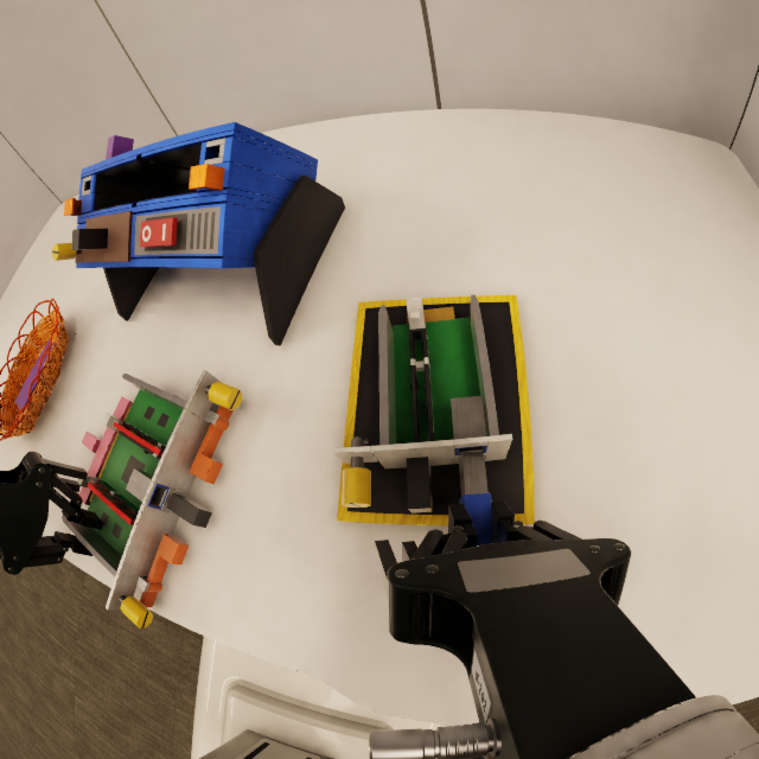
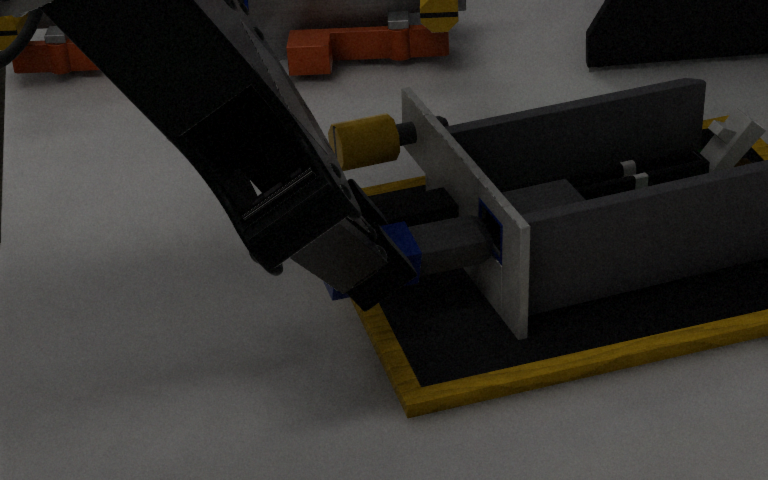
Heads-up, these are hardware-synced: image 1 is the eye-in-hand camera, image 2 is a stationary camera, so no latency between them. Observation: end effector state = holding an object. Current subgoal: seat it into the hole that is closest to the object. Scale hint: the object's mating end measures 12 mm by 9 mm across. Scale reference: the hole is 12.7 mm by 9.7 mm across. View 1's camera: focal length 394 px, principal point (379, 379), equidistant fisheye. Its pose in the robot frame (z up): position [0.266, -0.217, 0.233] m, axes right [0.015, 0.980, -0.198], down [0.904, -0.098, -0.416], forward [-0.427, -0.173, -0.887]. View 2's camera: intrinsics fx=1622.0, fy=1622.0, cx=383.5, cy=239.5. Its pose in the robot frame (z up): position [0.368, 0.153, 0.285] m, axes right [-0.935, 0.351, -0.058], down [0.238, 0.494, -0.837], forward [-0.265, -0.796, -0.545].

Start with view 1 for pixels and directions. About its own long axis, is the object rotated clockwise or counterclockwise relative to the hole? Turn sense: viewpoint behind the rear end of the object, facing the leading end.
Clockwise
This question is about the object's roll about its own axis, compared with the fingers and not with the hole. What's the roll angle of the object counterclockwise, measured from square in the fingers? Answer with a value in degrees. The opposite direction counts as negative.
-2
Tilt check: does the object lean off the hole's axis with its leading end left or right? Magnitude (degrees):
0°
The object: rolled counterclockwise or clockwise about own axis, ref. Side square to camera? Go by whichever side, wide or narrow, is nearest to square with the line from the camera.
Clockwise
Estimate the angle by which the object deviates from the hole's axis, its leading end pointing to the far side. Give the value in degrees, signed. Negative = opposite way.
2
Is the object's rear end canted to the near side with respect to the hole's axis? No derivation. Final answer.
Yes
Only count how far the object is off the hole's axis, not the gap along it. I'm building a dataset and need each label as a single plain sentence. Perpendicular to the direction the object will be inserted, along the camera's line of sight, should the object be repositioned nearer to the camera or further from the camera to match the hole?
It should be repositioned nearer to the camera.
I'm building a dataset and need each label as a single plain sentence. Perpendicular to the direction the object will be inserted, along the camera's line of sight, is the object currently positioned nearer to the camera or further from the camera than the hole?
It is positioned further from the camera.
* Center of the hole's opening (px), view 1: (471, 450)
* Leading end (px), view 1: (470, 453)
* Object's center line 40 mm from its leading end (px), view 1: (477, 528)
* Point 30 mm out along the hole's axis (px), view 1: (475, 507)
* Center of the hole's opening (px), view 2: (489, 231)
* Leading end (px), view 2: (485, 237)
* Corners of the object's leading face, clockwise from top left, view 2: (480, 214), (495, 239), (491, 259), (476, 234)
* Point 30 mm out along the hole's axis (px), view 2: (392, 253)
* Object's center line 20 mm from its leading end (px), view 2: (421, 250)
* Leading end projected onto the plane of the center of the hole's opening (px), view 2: (489, 236)
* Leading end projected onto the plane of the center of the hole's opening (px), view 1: (470, 451)
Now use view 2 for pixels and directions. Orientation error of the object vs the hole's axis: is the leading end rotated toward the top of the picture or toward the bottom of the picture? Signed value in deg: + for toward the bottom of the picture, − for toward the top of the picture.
1
